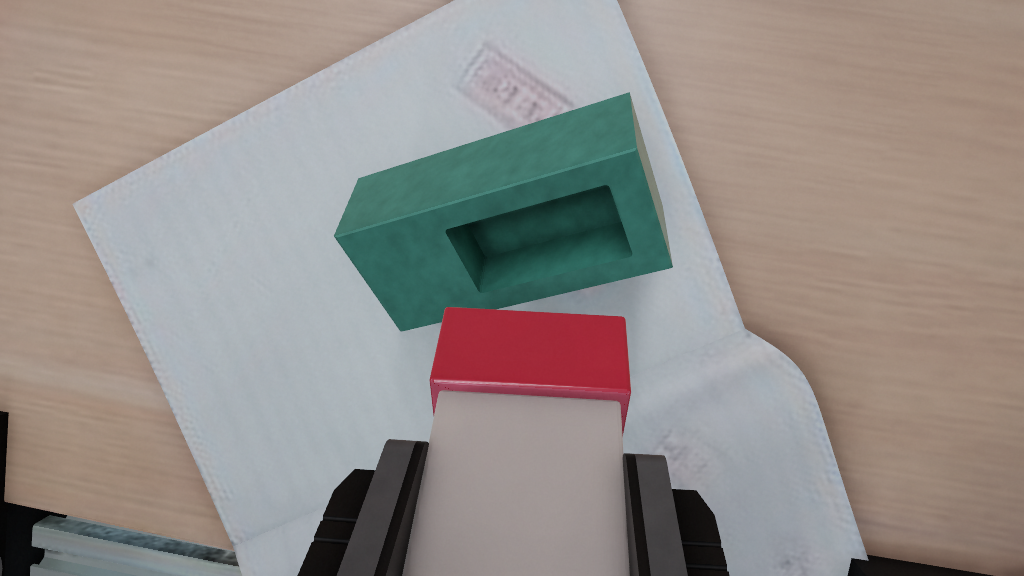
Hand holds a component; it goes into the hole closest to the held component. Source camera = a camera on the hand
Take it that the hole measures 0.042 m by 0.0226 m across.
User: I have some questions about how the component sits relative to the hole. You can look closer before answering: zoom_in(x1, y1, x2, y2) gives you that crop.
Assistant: zoom_in(280, 26, 830, 576)
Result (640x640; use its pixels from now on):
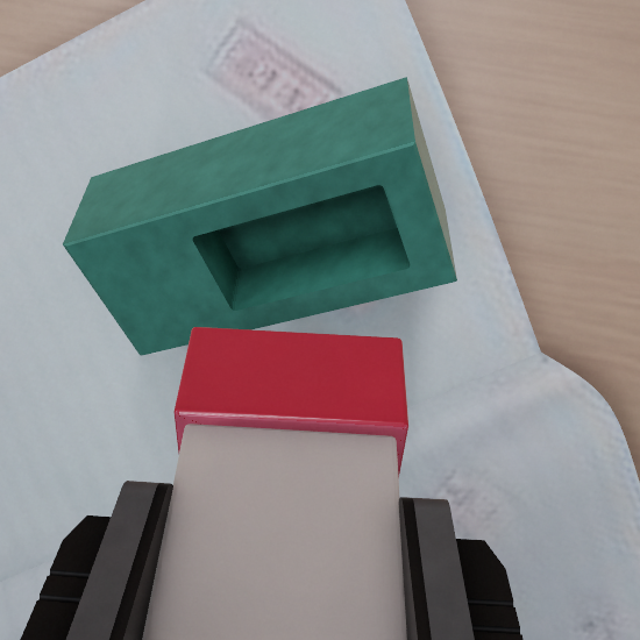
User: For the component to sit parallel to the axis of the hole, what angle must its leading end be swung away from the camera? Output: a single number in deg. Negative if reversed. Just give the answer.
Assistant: -1
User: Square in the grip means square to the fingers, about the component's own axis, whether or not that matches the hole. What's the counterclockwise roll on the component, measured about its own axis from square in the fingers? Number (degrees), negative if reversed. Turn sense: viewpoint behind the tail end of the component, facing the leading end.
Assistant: -1
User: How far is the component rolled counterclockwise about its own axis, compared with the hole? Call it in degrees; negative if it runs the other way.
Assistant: -22
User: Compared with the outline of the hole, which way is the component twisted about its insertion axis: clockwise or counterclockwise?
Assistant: It's twisted clockwise.
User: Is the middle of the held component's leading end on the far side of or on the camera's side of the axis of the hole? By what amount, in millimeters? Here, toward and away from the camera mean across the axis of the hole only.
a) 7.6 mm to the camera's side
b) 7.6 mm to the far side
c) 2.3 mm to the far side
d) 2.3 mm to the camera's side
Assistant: c
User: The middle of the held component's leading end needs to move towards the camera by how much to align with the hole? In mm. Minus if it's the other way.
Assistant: 2.3
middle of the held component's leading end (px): (295, 366)
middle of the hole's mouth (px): (301, 252)
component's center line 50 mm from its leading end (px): (277, 623)
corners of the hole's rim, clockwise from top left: (190, 237), (382, 183), (411, 267), (232, 311)
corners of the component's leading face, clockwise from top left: (191, 324), (402, 336), (391, 405), (197, 393)
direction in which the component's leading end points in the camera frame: [0.07, -0.66, 0.75]
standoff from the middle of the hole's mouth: 31.1 mm
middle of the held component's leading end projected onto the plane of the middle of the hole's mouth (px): (301, 261)
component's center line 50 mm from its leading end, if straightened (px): (279, 627)
